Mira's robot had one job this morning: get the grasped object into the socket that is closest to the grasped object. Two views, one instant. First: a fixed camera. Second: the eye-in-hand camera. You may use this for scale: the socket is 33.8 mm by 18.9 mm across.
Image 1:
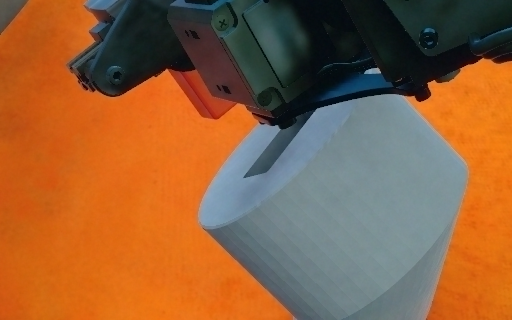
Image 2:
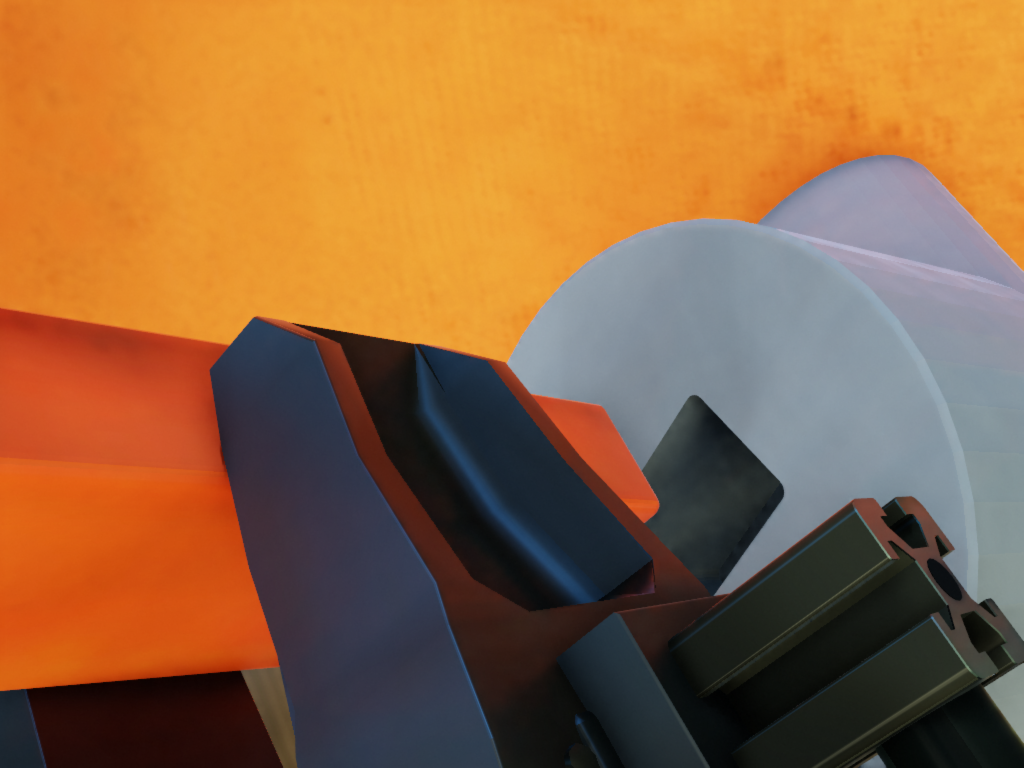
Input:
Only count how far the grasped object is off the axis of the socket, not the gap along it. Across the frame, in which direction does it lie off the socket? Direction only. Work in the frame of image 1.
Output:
right
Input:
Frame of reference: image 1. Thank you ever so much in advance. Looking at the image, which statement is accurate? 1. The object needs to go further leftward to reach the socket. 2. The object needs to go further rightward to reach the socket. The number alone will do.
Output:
1
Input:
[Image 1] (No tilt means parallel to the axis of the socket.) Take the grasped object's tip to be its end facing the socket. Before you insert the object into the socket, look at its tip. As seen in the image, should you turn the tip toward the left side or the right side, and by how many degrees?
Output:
The right side, 9 degrees
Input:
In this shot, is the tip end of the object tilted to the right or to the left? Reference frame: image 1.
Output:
It's tilted to the left.
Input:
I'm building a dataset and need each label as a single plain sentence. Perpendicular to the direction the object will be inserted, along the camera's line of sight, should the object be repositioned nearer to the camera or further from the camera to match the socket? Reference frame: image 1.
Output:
It should be repositioned nearer to the camera.
